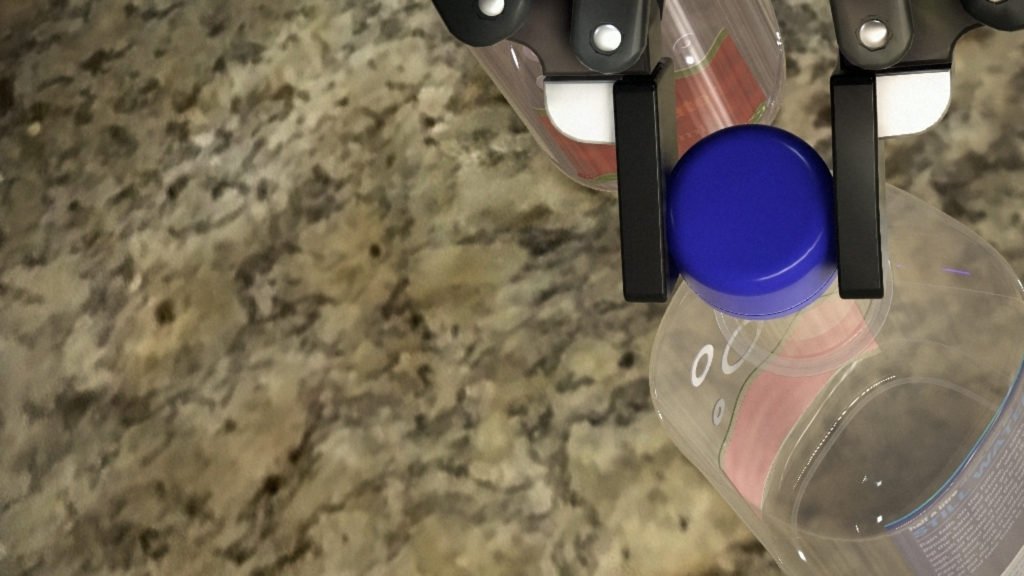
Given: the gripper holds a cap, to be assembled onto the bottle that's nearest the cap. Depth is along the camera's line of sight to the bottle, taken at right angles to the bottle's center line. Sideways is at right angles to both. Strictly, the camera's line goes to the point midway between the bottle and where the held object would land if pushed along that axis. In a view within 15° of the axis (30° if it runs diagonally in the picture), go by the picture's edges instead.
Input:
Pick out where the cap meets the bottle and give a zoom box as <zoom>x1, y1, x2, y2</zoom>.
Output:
<zoom>600, 150, 890, 440</zoom>
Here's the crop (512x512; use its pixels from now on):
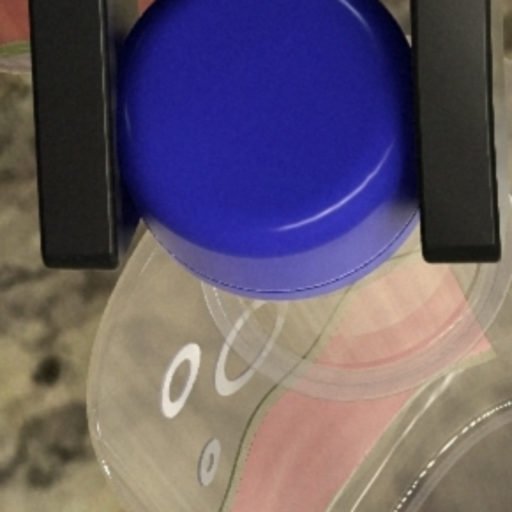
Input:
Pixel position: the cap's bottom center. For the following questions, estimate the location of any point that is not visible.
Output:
(283, 148)
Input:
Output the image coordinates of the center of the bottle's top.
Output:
(315, 174)
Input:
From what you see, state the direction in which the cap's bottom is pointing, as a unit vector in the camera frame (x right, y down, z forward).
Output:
[0.20, 0.22, 0.95]
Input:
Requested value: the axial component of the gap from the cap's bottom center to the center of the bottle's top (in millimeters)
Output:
3.1
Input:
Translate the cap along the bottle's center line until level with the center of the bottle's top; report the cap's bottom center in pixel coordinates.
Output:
(289, 159)
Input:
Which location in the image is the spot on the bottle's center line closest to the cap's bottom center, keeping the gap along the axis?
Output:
(309, 162)
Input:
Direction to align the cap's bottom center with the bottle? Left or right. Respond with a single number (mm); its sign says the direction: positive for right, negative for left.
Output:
1.4
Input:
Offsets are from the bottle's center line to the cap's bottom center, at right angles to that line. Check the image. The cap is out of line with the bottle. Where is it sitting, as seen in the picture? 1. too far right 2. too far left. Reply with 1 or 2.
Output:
2
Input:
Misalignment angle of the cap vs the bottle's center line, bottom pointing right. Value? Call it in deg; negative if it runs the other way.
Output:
-1
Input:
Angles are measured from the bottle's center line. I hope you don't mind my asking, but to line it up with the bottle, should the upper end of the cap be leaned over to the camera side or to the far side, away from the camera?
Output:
Far side
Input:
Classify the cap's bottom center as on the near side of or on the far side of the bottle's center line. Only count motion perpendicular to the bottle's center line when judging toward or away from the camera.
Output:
far side
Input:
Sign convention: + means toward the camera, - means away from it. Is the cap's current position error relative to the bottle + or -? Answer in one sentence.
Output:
The error is -.
